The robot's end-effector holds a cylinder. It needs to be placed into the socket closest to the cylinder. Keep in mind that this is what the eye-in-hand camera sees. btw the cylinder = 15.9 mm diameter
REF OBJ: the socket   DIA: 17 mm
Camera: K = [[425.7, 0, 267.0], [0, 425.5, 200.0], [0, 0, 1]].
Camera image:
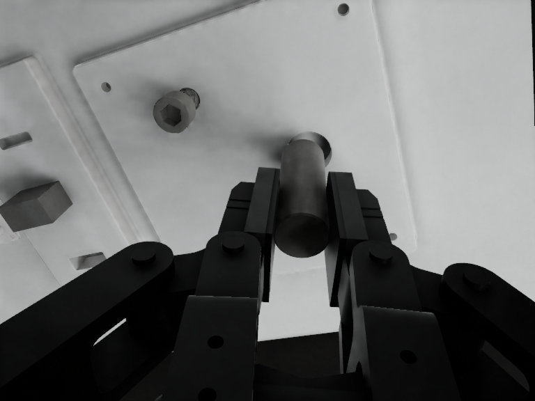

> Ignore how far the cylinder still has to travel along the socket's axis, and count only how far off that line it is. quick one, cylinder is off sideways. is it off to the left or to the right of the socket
to the left
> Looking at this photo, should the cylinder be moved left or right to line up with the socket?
It should be moved right.
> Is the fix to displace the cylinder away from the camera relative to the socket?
No
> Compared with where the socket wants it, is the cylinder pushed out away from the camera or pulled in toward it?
Pushed out
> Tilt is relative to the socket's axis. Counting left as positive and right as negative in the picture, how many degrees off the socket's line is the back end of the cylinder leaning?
-3.4°
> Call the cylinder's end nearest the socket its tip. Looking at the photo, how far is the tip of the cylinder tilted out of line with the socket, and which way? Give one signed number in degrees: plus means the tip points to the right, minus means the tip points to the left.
-3.4°
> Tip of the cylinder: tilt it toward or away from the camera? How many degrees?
Away, 2.0°
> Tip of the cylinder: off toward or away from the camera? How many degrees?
Toward, 2.0°
